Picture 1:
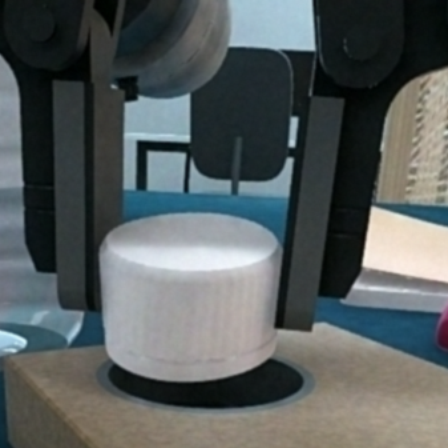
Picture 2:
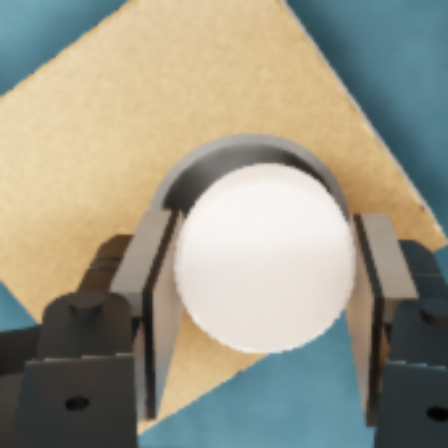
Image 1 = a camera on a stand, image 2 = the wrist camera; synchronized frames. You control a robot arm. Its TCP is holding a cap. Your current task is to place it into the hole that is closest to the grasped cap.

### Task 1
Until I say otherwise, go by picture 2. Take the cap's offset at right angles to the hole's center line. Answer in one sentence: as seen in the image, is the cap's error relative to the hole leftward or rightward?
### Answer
Its error is rightward.

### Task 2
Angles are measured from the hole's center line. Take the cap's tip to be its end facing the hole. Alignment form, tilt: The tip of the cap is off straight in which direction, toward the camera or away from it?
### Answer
The tip is off straight by 11° away from the camera.

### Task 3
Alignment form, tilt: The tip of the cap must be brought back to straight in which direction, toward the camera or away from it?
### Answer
The tip must be brought back 11° toward the camera.

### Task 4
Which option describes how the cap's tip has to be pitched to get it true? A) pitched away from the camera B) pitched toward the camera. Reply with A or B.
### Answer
B
